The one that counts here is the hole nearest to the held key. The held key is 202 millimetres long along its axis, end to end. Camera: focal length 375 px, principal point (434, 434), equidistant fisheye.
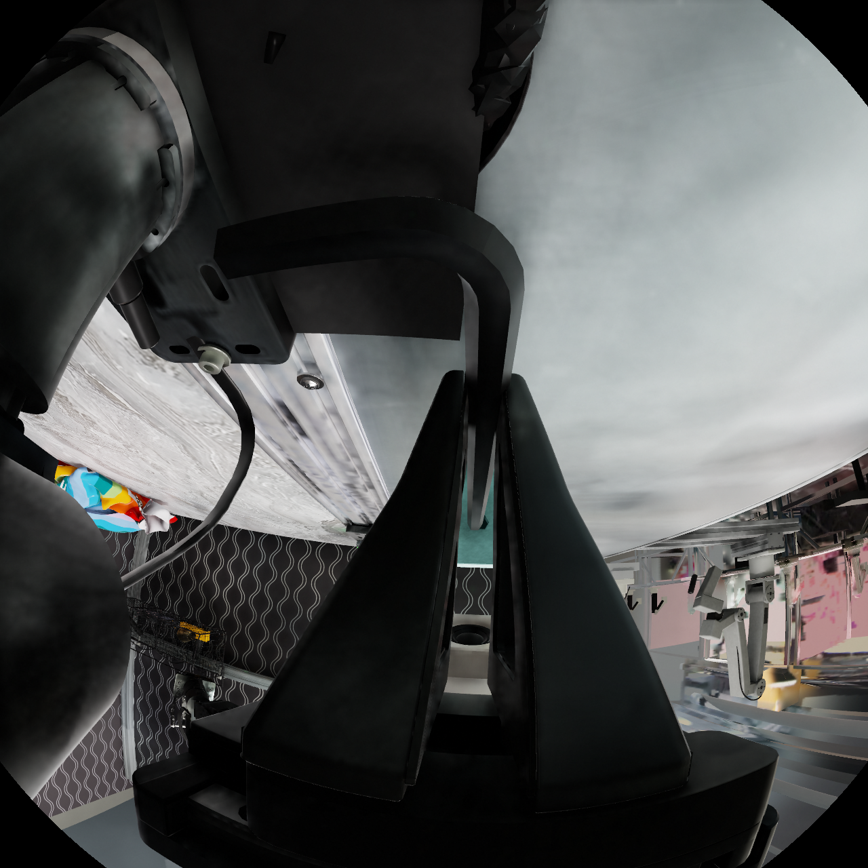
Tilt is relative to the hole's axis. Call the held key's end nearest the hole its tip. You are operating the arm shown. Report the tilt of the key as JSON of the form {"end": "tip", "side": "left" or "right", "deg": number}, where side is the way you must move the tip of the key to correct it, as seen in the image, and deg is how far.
{"end": "tip", "side": "right", "deg": 3}
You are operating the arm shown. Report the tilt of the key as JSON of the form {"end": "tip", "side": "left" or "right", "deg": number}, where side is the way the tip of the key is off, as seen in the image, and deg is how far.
{"end": "tip", "side": "left", "deg": 3}
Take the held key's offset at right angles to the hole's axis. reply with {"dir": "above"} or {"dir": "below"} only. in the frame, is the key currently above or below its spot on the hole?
{"dir": "below"}
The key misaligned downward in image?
Yes
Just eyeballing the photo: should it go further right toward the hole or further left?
It should go further right.
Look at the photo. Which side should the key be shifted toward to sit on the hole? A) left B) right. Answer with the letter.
B
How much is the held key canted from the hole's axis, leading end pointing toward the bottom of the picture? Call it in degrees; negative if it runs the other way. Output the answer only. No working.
-1
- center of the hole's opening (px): (480, 522)
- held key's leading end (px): (474, 523)
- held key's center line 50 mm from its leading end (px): (476, 505)
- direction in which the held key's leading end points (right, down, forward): [0.09, 0.41, 0.91]
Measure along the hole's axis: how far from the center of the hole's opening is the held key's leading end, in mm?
Unclear when looking along the axis: about 0 to 10 mm. A look from the side would settle it.
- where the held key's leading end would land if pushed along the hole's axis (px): (474, 524)
